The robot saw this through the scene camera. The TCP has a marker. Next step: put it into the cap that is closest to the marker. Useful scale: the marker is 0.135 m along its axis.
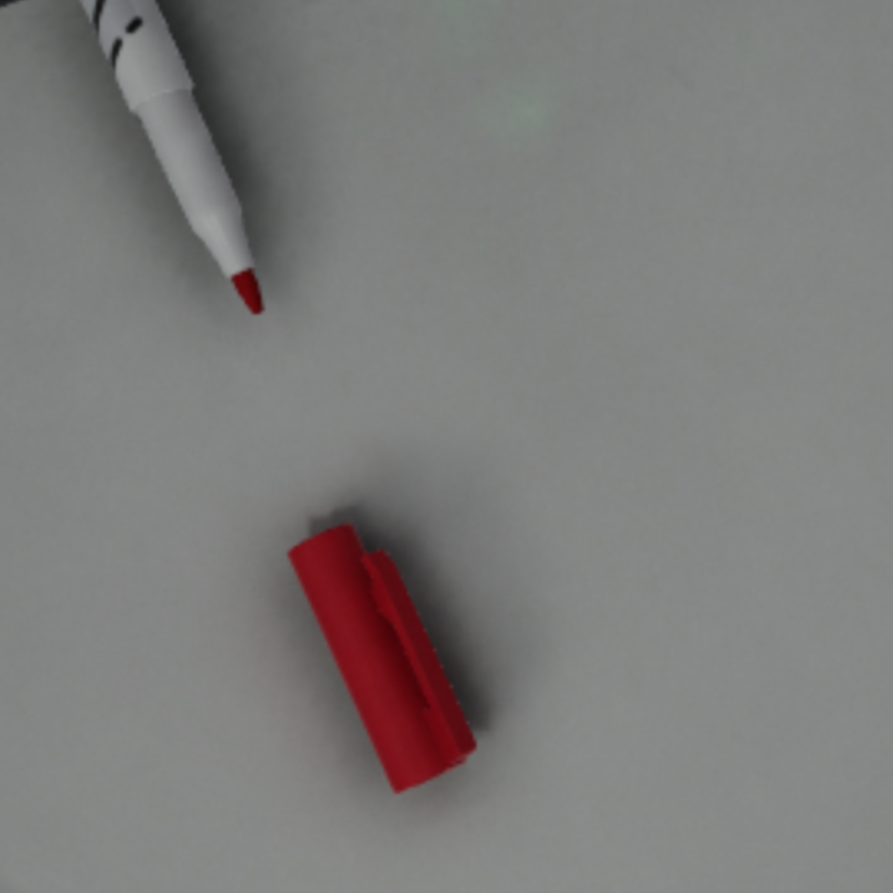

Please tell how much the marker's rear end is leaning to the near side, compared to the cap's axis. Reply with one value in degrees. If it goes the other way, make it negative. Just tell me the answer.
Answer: 2.2

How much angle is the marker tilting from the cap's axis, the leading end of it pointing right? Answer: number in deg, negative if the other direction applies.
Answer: -1.0

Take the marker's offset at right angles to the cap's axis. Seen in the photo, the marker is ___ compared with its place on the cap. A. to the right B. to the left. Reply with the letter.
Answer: A

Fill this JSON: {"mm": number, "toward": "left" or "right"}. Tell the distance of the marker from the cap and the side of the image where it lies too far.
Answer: {"mm": 6.3, "toward": "right"}

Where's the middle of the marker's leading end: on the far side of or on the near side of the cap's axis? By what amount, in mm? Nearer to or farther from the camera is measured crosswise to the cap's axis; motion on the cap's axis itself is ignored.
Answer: Hard to tell from this view: probably between 7.0 mm to the near side and 11.0 mm to the far side. A closer look or another angle would help.
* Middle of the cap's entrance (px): [319, 537]
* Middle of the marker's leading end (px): [259, 313]
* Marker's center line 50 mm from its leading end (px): [122, 9]
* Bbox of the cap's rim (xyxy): [290, 524, 347, 551]
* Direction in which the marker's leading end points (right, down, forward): [0.41, 0.91, 0.01]
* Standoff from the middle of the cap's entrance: 34.2 mm
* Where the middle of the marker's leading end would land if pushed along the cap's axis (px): [356, 519]
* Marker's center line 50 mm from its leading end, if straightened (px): [118, 15]
